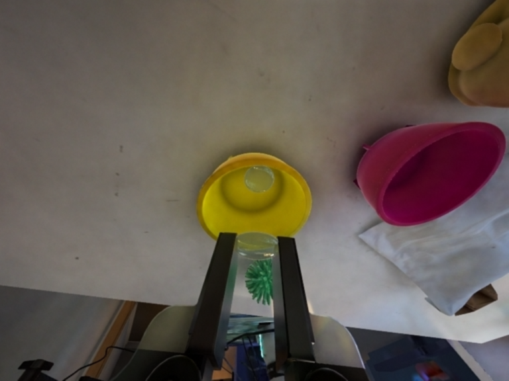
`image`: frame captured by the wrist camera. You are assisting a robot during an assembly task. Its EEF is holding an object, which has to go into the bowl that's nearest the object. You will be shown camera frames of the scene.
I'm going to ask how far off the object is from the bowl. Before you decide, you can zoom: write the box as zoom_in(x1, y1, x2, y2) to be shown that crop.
zoom_in(180, 140, 350, 310)
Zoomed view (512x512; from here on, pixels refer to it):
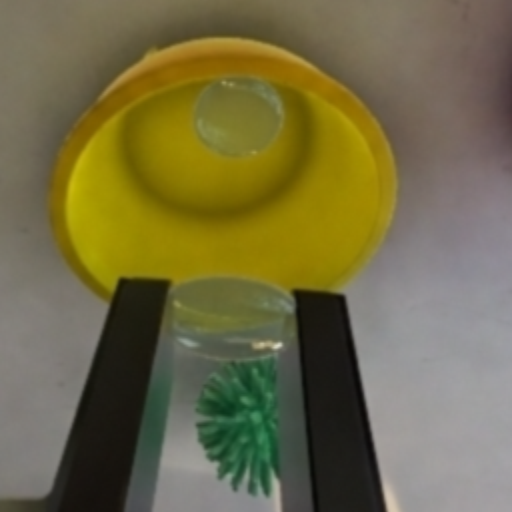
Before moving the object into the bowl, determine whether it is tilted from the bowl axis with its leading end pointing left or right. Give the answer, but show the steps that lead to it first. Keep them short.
Leading end at (231, 298)
10 mm back along its center line: (226, 370)
If it were straight, that would be at (238, 358)
The difference has a component of 13.2 px left
At about 7.59 px/mm, that's 13.2 / 7.59 = 1.7 mm
Its back end leans asin(1.7 / 10) = 10° that way, so its leading end points right
So: right
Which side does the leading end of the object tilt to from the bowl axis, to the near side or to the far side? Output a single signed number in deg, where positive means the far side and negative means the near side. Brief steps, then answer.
If it were straight, the object would be seen about 49° from end-on
It's seen about 68° from end-on
Its back end leans 68 - 49 = 19° to the far side, so its leading end points to the near side
So: -19
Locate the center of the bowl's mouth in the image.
(226, 221)
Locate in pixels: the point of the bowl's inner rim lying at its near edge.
(209, 77)
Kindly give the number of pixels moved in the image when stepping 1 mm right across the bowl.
5.8
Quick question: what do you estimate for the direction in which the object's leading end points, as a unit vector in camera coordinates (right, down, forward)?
[0.07, -0.77, 0.63]
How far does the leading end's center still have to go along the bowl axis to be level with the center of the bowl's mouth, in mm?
15.0 mm
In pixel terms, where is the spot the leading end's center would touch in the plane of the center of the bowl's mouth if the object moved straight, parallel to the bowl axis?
(223, 230)
